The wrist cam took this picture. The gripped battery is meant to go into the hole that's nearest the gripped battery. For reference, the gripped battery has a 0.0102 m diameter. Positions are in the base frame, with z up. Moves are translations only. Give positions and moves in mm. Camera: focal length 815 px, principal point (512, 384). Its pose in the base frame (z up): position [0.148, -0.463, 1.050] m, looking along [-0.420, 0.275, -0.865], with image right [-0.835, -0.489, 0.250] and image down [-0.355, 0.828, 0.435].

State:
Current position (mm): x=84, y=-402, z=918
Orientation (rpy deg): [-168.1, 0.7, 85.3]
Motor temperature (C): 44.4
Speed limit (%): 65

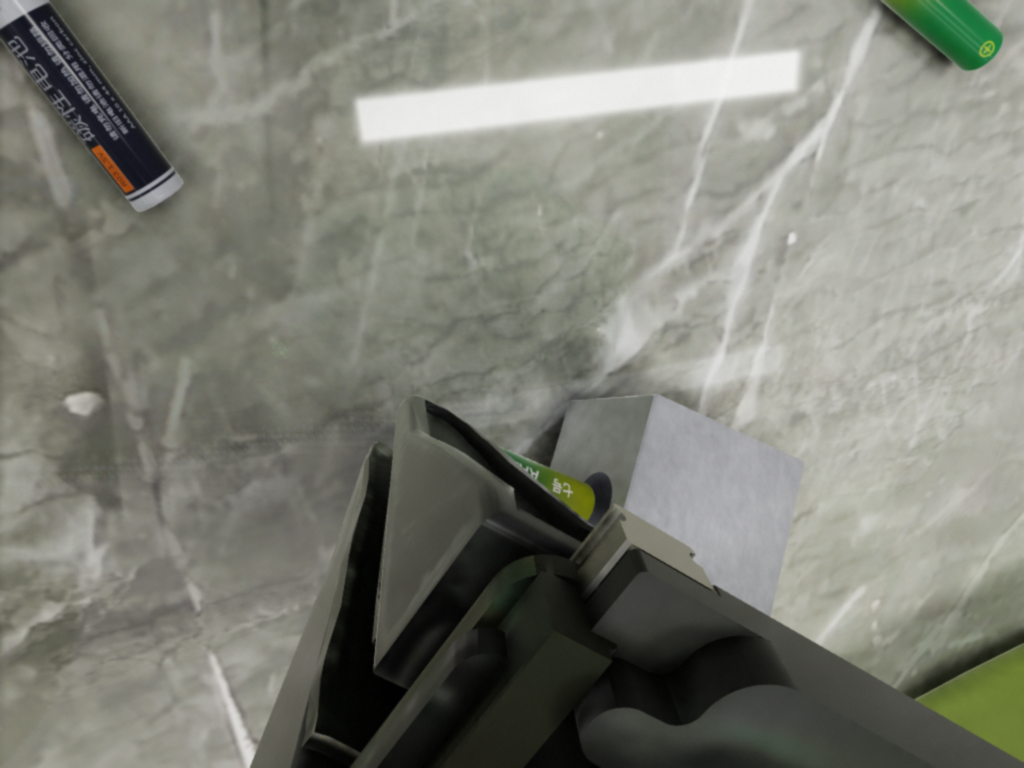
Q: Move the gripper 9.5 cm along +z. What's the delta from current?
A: x=0, y=0, z=95
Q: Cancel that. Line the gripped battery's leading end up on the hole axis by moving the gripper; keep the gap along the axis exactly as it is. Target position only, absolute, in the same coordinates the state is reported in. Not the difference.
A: x=84, y=-404, z=917
